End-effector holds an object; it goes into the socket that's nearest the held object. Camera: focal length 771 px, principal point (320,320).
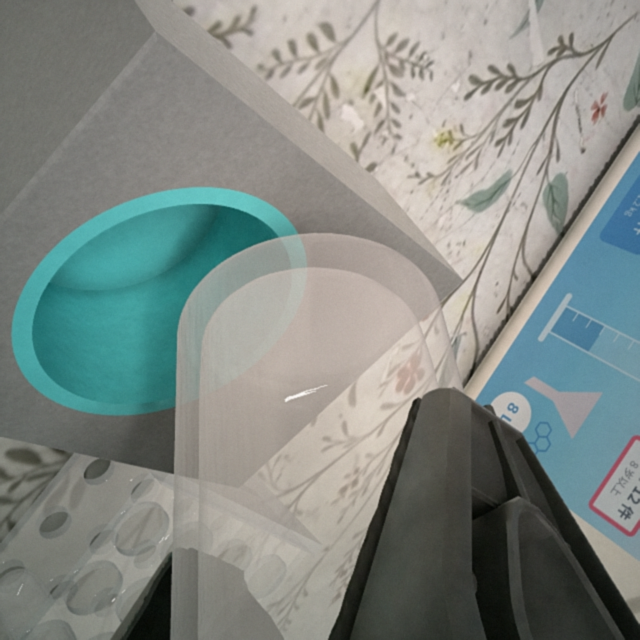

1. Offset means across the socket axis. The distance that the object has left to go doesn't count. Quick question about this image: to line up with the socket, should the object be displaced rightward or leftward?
It should be displaced leftward.
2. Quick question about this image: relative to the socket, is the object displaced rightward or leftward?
It's displaced rightward.
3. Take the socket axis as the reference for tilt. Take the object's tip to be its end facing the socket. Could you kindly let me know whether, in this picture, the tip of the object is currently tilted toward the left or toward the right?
The tip is tilted toward the right.
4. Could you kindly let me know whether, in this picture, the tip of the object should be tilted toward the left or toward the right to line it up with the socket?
The tip should be tilted toward the left.
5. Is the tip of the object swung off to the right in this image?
Yes.
